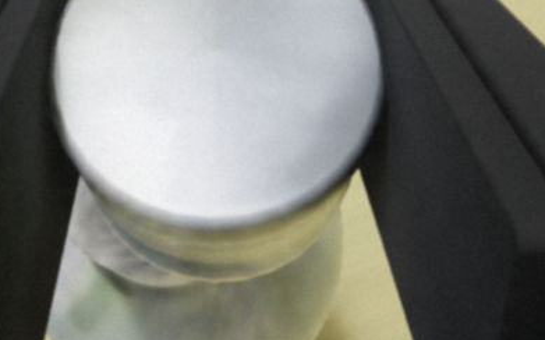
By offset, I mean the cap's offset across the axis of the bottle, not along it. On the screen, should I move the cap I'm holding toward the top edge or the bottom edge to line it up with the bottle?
top
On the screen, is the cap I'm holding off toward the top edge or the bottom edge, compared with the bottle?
bottom
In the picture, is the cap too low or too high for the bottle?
It's too low in the picture.
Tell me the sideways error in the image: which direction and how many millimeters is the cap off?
Right, 9.4 mm
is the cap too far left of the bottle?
no
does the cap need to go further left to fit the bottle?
yes
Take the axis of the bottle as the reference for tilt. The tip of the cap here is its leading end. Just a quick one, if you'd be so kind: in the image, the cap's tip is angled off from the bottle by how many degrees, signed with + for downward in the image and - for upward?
+5.8°
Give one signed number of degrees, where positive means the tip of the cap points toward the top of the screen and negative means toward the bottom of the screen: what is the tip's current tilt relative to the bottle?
-5.8
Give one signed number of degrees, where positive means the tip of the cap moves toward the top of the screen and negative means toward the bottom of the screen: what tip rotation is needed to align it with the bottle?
5.8
